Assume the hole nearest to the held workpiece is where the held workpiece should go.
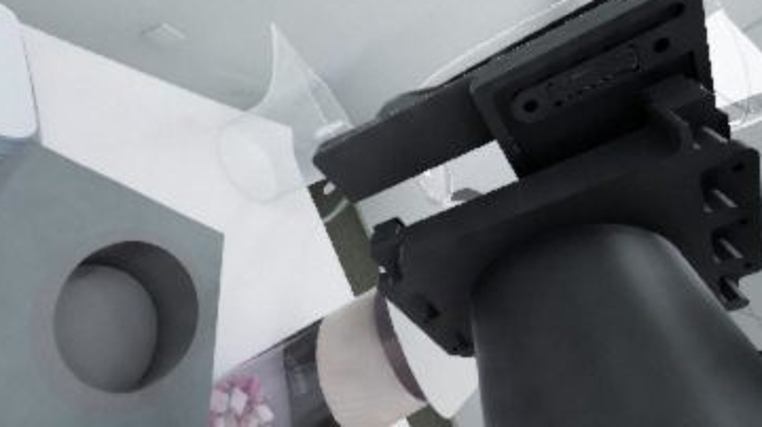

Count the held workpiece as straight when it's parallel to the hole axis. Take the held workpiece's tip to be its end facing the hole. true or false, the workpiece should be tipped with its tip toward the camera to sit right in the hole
true

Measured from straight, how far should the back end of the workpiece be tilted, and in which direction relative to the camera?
21°, away from the camera

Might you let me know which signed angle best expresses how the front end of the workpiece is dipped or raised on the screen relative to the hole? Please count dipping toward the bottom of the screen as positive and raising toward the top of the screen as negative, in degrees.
-5°
